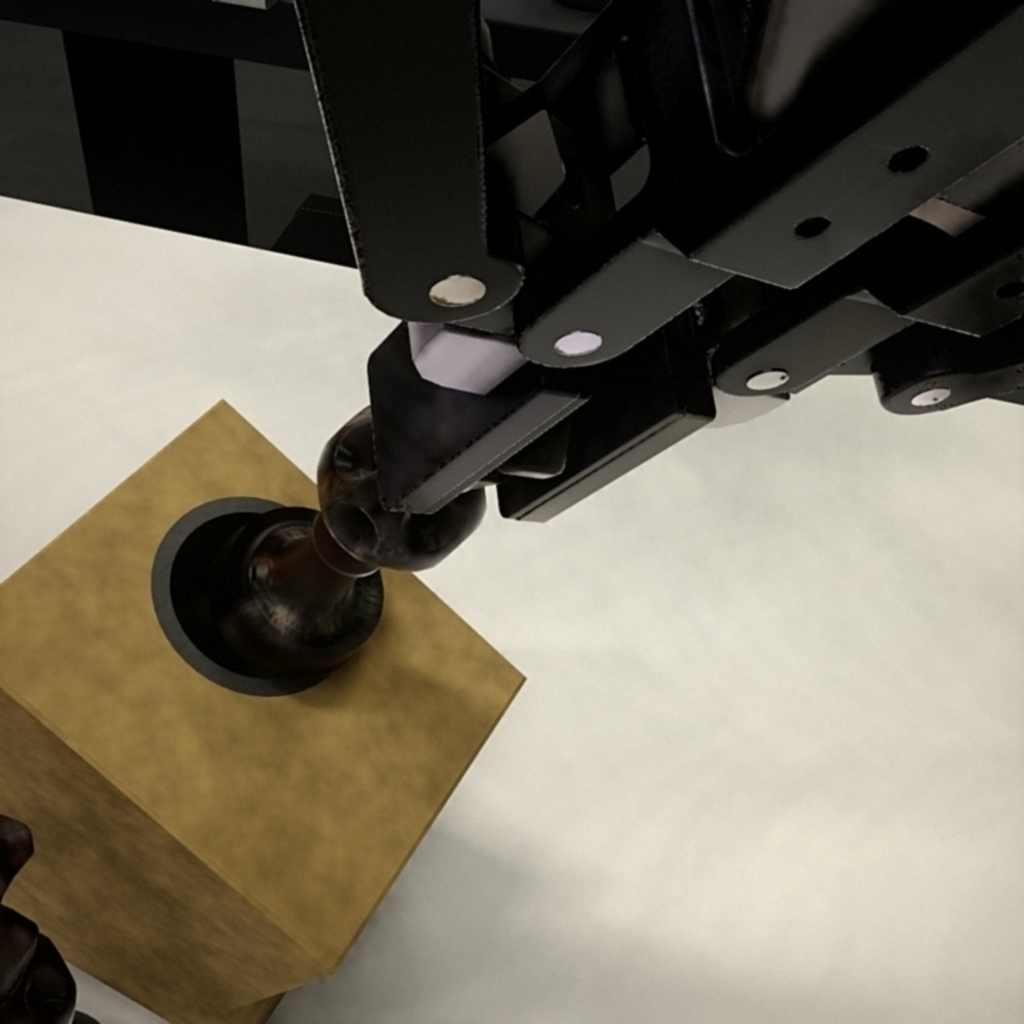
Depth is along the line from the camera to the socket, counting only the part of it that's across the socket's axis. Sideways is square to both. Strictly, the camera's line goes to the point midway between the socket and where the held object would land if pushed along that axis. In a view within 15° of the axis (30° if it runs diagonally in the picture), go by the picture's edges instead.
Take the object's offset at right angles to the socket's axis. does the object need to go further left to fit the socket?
yes
